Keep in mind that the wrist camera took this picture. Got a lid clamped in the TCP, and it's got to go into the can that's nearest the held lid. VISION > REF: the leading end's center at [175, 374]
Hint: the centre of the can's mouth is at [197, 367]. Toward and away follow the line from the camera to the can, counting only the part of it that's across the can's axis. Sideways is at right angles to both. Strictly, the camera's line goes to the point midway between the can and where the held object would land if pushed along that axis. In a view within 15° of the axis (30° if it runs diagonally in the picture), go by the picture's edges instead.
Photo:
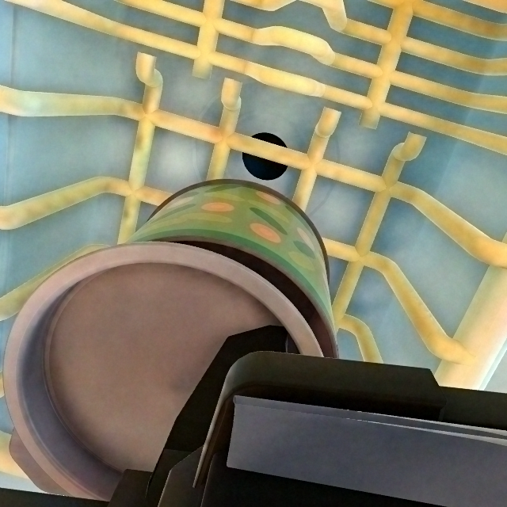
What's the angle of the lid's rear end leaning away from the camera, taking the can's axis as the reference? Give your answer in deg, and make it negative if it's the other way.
-4
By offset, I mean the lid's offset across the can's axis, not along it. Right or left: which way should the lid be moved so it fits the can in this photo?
right
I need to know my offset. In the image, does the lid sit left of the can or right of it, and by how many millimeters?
Left of it, 4 mm
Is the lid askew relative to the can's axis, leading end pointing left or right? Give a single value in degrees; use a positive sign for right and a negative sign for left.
0
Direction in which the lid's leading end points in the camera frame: [0.07, -0.29, 0.96]
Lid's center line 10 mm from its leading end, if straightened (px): [162, 403]
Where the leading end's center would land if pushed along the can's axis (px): [179, 364]
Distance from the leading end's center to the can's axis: 4 mm
